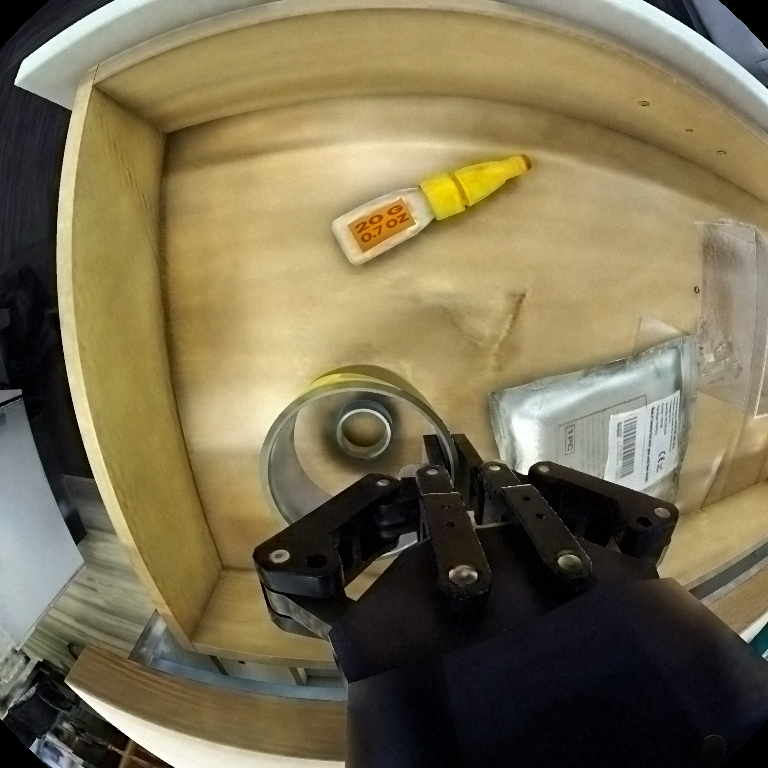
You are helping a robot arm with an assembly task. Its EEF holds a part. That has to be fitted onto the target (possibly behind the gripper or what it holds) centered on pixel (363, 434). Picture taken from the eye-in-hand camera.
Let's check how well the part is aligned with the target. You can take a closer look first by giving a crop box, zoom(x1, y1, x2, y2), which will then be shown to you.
zoom(240, 290, 480, 530)
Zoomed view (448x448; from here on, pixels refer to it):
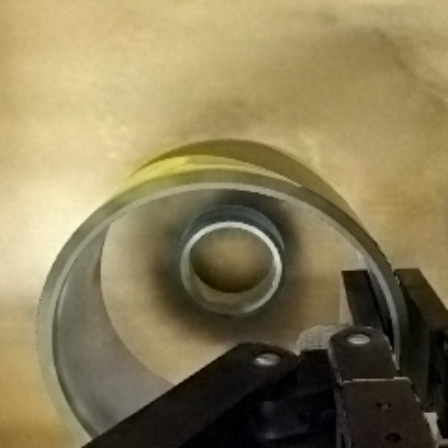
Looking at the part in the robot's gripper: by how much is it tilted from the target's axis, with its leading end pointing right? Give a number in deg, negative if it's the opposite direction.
1
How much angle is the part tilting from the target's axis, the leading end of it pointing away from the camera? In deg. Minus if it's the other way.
5
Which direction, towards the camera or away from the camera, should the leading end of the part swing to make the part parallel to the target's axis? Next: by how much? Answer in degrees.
5 degrees towards
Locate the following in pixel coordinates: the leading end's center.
(229, 282)
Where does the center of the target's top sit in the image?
(230, 269)
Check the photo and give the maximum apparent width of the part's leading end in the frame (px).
285
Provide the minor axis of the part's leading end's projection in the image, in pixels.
267
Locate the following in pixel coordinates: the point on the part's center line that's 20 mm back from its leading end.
(226, 307)
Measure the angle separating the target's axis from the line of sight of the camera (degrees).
23
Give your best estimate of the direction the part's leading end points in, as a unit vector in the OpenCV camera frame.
[-0.02, -0.17, 0.98]
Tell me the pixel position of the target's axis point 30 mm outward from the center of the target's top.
(227, 313)
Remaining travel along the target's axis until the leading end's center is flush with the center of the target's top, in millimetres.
6.3 mm
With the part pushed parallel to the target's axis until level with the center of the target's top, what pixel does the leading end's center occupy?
(229, 274)
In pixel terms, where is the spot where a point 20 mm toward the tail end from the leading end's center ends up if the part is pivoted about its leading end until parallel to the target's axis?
(227, 312)
